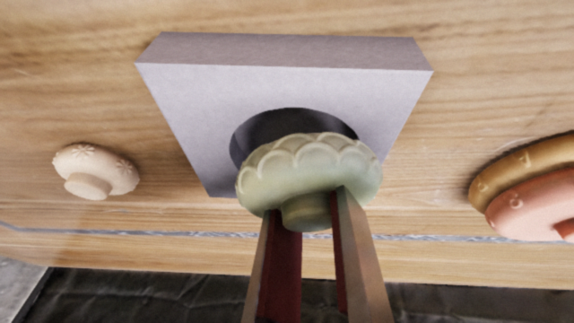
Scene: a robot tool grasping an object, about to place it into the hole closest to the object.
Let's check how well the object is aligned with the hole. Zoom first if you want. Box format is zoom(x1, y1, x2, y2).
zoom(190, 3, 510, 323)
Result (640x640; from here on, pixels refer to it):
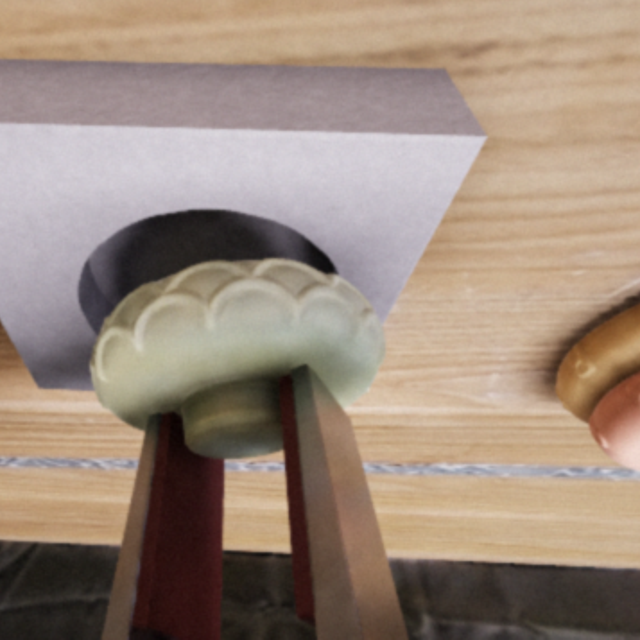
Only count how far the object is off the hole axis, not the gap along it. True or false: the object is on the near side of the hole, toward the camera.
True
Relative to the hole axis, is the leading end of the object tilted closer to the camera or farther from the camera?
closer
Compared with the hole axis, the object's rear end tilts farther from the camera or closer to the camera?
farther
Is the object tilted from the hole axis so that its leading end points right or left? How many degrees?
7° left
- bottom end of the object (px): (231, 336)
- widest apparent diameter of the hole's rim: 265 px
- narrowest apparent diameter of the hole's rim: 169 px
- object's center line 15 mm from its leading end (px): (238, 392)
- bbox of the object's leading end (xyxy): [105, 253, 359, 389]
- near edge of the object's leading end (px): (238, 252)
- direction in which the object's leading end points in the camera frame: [-0.06, -0.83, 0.55]
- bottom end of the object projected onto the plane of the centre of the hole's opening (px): (231, 308)
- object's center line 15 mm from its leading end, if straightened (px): (231, 390)
